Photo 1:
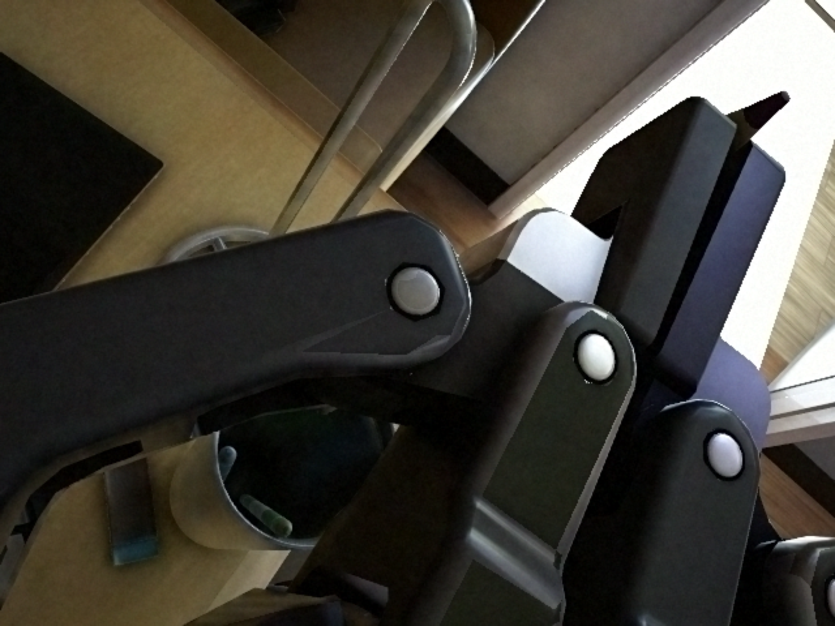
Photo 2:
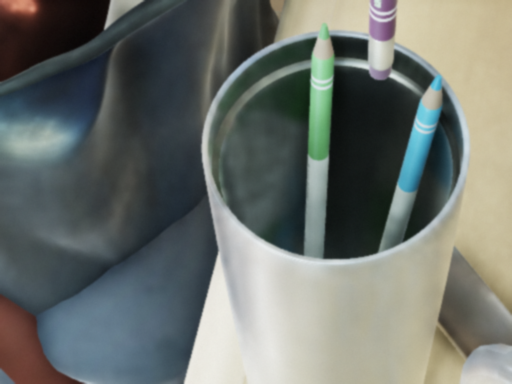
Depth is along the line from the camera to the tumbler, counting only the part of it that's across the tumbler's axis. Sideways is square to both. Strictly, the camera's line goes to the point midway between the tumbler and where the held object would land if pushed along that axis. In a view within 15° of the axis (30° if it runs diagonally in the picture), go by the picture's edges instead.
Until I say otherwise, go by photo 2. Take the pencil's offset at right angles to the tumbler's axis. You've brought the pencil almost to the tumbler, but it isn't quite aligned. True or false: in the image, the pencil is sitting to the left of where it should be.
False
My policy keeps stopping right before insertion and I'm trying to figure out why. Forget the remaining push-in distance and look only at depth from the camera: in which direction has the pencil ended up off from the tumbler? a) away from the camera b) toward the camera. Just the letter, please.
b
